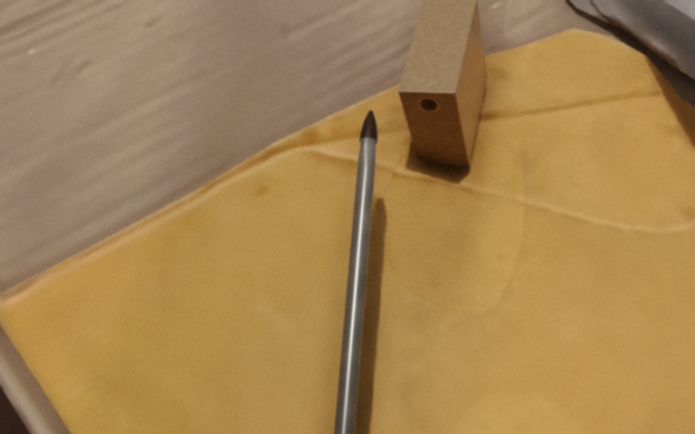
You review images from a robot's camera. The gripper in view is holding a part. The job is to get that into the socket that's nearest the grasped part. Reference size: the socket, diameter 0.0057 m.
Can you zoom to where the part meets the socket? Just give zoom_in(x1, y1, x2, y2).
zoom_in(270, 10, 470, 210)
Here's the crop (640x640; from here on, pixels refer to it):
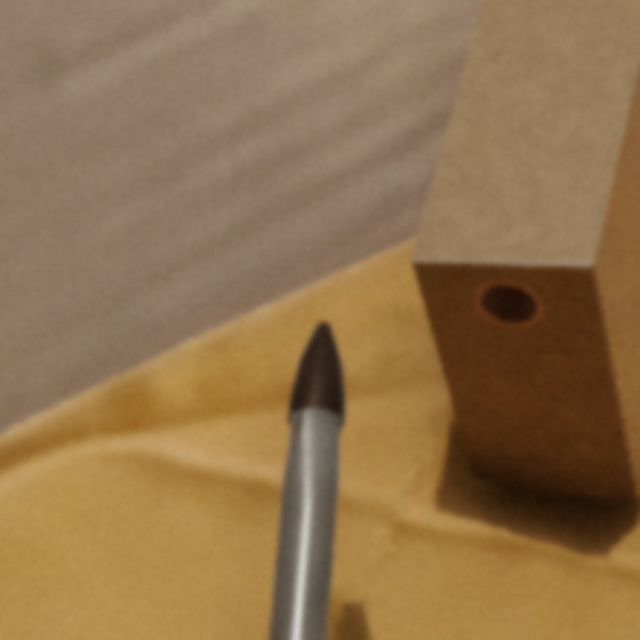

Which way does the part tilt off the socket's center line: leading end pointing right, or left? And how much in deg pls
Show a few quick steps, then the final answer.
Leading end at (323, 325)
20 mm back along its center line: (307, 520)
If it were straight, that would be at (270, 505)
The difference has a component of 39.1 px right
At about 11.44 px/mm, that's 39.1 / 11.44 = 3.4 mm
Its rear end leans asin(3.4 / 20) = 10° that way, so its leading end points left
Answer: Left, 10 deg

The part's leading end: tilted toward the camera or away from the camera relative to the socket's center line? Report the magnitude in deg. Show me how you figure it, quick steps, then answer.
If it were straight, the part would be seen about 54° from end-on
It's seen about 58° from end-on
Its rear end leans 58 - 54 = 4° away from the camera, so its leading end points toward the camera
Answer: Toward, 4 deg

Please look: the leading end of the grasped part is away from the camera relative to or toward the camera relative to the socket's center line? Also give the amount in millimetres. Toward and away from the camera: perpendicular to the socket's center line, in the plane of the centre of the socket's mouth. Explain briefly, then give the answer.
Leading end at (323, 325), socket at (508, 304)
Gap along the axis ≈ 12.2 mm
Pushed straight in, it lands at (353, 224)
Its miss has a component of 37.8 px toward the camera
Scale that way ≈ 6.69 px/mm
Offset = 37.8 / 6.69 = 5.7 mm
Answer: Toward, 5.7 mm

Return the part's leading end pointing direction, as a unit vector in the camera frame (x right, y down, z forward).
[0.08, -0.91, 0.40]

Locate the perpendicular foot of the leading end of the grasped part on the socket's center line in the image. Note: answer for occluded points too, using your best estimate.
(483, 406)
